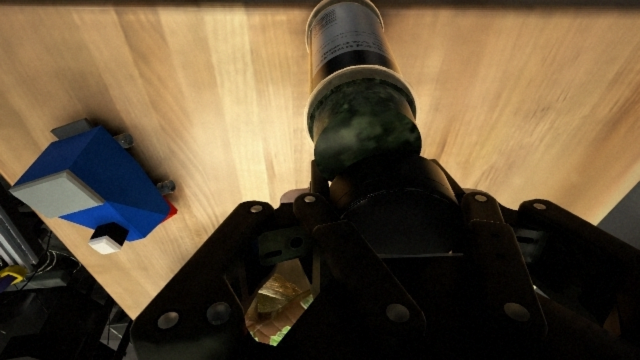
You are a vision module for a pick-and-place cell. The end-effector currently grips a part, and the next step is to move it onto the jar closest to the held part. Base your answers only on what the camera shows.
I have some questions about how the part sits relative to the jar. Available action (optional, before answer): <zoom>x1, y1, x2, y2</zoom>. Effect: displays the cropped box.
<zoom>250, 10, 510, 270</zoom>
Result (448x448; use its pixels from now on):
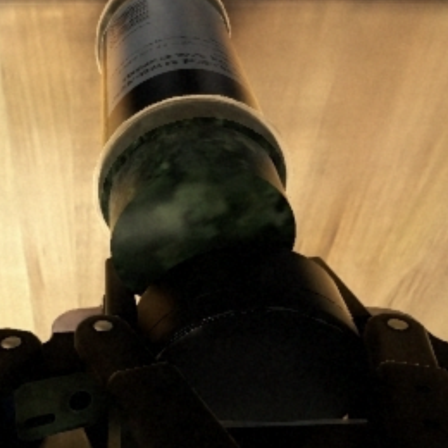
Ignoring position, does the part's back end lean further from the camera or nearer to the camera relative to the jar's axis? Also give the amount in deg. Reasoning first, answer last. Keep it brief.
Leading end at (234, 329)
10 mm back along its center line: (241, 359)
If it were straight, that would be at (241, 362)
The difference has a component of 2.1 px nearer to the camera
At about 2.74 px/mm, that's 2.1 / 2.74 = 0.8 mm
Its back end leans asin(0.8 / 10) = 5° that way, so its leading end points further from the camera
So: 5° nearer
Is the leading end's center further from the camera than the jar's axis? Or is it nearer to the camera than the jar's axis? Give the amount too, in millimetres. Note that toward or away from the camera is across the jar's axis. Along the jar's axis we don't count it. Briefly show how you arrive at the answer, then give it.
Leading end at (234, 329), jar at (202, 246)
Gap along the axis ≈ 7.8 mm
Pushed straight on, it lands at (229, 305)
Its miss has a component of 62.9 px further from the camera
Scale that way ≈ 3.05 px/mm
Offset = 62.9 / 3.05 = 20.6 mm
So: 20.6 mm further
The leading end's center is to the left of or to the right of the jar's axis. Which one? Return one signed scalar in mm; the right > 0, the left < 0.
3.3
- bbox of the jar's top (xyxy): [110, 166, 296, 310]
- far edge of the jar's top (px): (216, 308)
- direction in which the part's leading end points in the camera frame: [-0.01, -0.64, 0.77]
